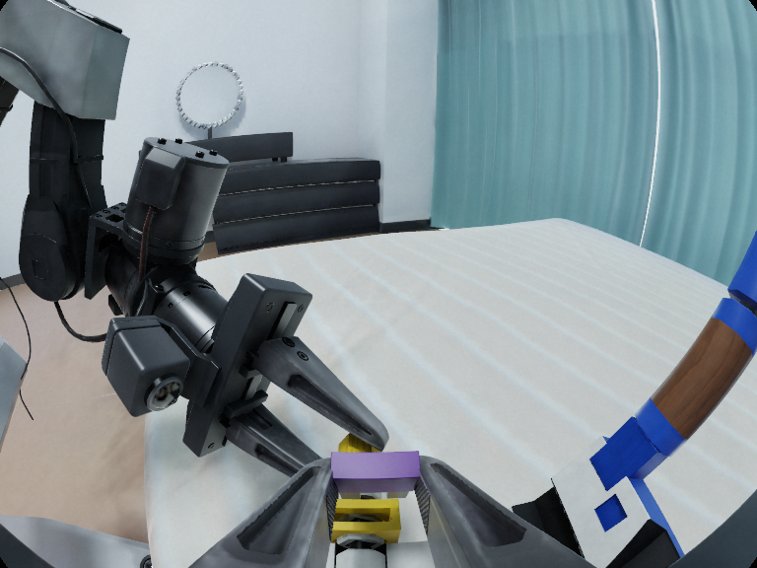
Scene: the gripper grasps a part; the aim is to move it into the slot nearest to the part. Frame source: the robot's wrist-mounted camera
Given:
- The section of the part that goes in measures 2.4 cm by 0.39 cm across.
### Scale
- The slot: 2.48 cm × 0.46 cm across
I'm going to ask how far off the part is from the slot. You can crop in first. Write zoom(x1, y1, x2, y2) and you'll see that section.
zoom(280, 378, 470, 568)
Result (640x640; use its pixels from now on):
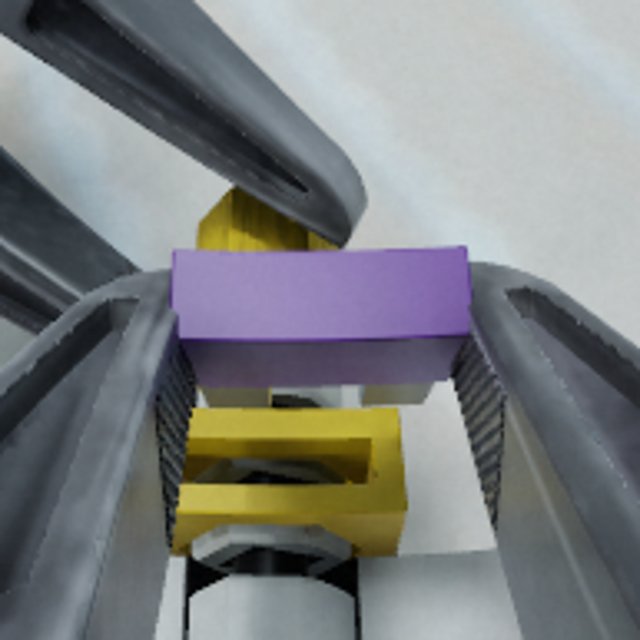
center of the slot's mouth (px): (269, 462)
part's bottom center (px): (314, 397)
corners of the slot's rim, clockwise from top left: (167, 437), (372, 438), (375, 483), (164, 482)
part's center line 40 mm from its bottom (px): (321, 303)
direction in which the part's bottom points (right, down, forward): [-0.03, 0.76, 0.65]
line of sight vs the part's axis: 11.5°
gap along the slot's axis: 11.8 mm
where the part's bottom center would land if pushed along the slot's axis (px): (313, 439)
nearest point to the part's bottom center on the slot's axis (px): (268, 421)
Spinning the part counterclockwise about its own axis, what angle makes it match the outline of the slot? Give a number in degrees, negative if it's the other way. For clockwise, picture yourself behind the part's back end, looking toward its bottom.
-0.1
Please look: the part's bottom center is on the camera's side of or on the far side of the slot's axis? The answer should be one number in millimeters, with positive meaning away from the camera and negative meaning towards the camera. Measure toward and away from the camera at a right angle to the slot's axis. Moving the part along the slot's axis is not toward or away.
3.4
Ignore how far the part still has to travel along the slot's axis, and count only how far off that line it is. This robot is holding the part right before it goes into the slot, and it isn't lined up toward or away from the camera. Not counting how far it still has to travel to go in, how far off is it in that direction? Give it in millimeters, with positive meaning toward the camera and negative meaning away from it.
-3.4 mm
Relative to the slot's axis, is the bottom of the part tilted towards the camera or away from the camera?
away
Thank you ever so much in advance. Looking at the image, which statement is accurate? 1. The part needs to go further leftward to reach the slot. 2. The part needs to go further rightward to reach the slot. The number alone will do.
1
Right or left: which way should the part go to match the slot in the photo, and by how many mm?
Left, 5.2 mm
